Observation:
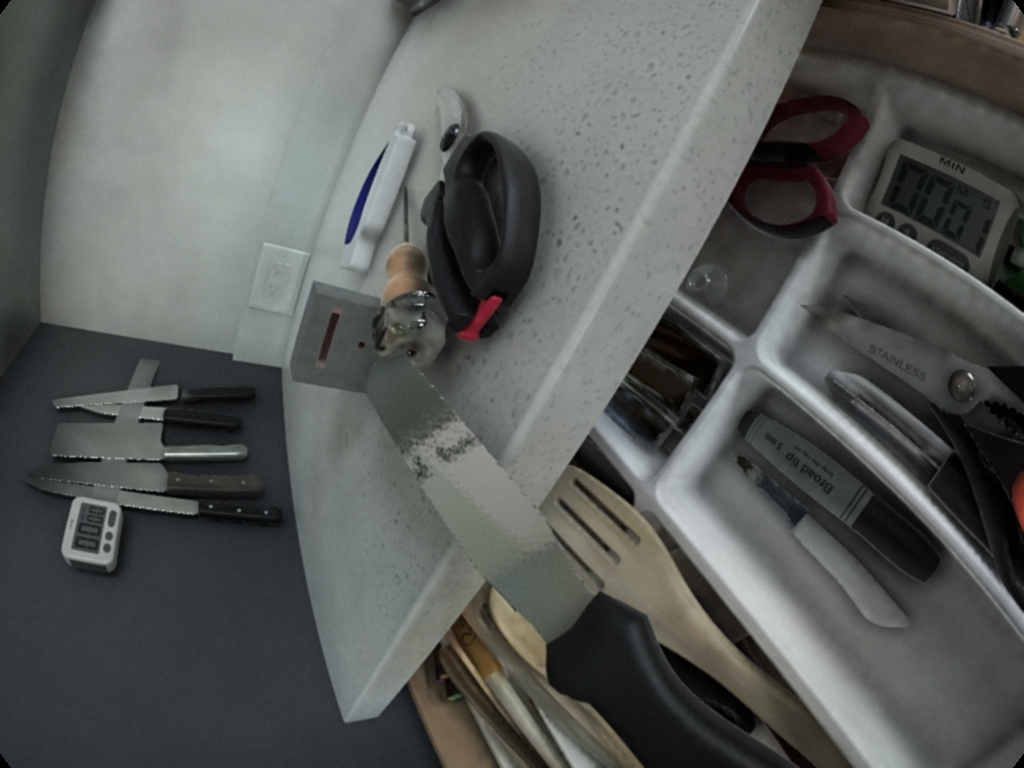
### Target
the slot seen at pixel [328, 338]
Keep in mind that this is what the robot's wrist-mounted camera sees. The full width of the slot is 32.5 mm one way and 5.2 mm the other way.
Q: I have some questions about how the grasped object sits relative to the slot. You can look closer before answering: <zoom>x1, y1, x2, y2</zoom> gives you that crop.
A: <zoom>260, 260, 530, 530</zoom>
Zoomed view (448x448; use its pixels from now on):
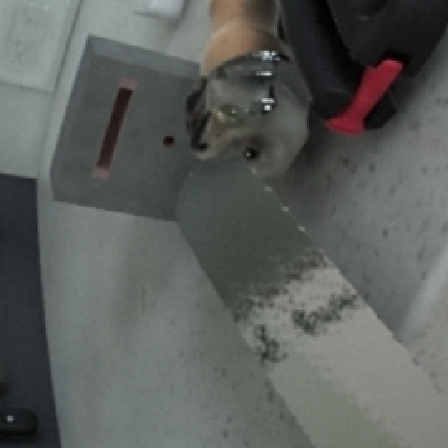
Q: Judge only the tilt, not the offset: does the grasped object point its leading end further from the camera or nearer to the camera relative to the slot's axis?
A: Nearer
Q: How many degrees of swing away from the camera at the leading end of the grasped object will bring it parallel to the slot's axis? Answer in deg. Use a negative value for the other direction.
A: 7
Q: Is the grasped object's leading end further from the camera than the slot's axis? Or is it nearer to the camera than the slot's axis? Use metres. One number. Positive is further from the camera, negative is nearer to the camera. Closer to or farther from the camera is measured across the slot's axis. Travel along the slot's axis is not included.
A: -0.0036
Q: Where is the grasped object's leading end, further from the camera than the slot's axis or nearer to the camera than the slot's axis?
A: Nearer
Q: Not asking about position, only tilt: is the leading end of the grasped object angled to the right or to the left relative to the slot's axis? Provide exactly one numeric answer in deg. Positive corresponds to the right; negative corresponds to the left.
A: -4
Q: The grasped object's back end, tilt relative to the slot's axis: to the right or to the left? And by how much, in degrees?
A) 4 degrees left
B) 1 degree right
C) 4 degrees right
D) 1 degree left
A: C
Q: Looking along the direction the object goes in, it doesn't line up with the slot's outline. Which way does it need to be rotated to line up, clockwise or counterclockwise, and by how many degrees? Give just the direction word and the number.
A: counterclockwise 18
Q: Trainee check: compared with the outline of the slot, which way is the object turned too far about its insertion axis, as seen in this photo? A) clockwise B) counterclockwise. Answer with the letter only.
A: A
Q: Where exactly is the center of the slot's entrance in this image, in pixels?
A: (113, 129)
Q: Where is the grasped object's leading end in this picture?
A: (194, 169)
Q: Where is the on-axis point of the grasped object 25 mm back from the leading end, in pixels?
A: (225, 215)
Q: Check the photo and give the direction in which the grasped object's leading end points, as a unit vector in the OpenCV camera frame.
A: [-0.56, -0.53, 0.63]
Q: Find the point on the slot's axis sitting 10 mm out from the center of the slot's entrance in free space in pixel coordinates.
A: (117, 140)
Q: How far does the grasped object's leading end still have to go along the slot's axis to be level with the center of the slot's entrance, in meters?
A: 0.0595 m
